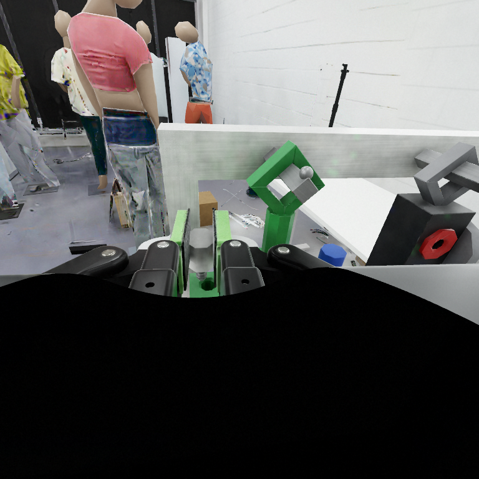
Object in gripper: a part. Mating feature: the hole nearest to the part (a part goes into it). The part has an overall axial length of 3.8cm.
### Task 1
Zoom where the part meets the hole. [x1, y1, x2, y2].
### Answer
[160, 230, 260, 330]
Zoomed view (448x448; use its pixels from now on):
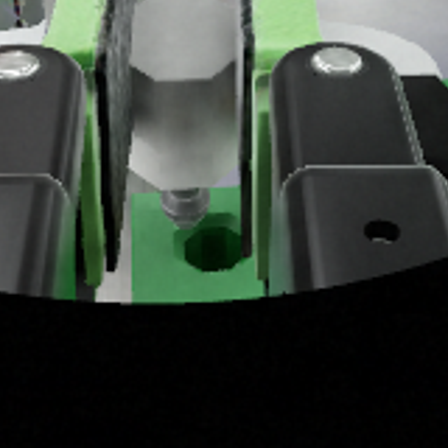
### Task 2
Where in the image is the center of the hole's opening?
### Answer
[214, 241]
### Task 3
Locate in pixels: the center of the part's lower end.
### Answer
[185, 220]
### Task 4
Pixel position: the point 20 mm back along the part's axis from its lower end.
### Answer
[183, 129]
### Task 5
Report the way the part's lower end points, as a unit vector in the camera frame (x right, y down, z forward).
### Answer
[-0.09, 0.71, 0.69]
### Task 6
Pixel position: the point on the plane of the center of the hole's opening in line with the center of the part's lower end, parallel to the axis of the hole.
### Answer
[186, 234]
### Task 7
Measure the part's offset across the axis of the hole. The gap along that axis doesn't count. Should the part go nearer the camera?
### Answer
Yes
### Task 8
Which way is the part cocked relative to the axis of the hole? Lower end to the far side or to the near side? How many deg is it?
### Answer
10.0° to the far side
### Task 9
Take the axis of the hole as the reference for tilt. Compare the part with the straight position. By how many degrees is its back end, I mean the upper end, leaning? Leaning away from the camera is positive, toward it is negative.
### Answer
-10.0°
